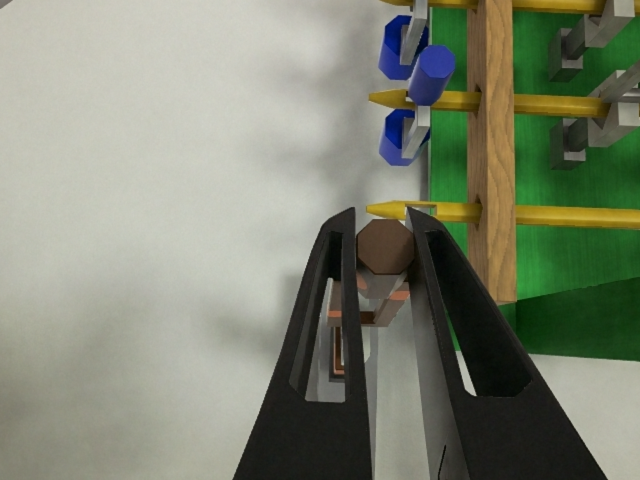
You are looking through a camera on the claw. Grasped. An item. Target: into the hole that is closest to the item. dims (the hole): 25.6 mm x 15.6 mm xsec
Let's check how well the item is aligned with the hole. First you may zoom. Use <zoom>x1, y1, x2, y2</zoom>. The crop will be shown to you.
<zoom>290, 290, 430, 430</zoom>
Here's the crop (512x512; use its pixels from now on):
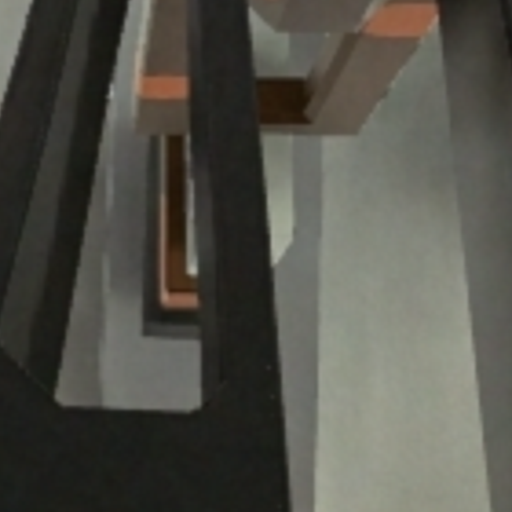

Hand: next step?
Tilt the item's rear end 10° toward the bottom of the picture, pivoting on its leading end. Then slide it straight in.
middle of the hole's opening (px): (209, 231)
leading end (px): (203, 219)
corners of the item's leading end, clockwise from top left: (159, 132), (245, 133), (248, 309), (159, 308)
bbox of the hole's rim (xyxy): [140, 120, 277, 343]
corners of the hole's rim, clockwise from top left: (149, 120), (277, 126), (271, 343), (140, 337)
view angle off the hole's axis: 4°
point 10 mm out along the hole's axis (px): (214, 233)
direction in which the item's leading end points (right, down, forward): [-0.02, 0.34, 0.94]

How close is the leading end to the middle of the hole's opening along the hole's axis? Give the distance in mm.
Unclear when looking along the axis: roughly 0 to 27 mm. A side view would help.
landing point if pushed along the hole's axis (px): (197, 217)
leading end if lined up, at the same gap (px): (217, 233)
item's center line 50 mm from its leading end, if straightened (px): (233, 230)
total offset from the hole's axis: 2 mm
